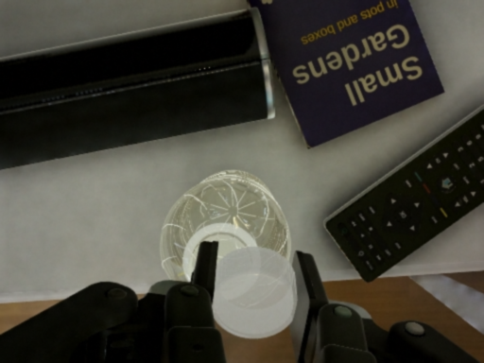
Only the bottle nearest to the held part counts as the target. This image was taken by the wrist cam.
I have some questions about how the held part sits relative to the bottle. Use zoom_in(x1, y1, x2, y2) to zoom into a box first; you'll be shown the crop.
zoom_in(140, 163, 340, 363)
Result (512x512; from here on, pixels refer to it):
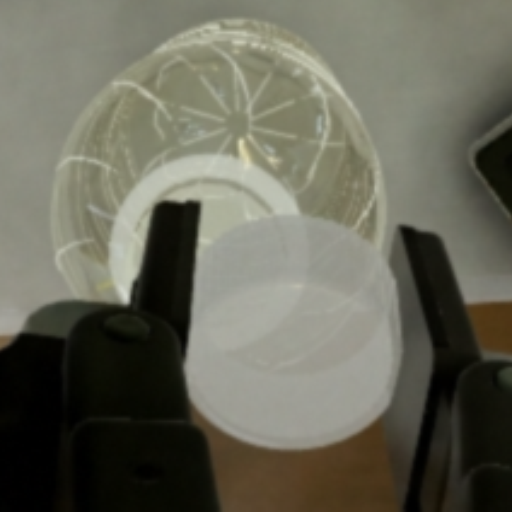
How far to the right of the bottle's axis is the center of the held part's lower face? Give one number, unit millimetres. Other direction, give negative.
13
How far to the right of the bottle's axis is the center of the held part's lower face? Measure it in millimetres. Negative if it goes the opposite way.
13
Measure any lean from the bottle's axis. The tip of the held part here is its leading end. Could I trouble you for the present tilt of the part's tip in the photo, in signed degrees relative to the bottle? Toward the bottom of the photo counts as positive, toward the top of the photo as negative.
-23°
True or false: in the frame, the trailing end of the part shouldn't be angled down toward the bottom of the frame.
True
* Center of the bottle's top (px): (204, 275)
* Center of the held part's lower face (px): (290, 302)
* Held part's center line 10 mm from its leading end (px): (291, 351)
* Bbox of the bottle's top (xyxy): [124, 196, 284, 354]
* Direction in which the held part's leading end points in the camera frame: [0.01, -0.45, 0.89]
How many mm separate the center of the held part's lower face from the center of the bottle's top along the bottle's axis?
Hard to tell from nearly end-on: roughly 8 to 29 mm. A look from the side would settle it.
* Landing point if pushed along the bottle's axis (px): (289, 273)
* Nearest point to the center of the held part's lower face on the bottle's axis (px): (197, 304)
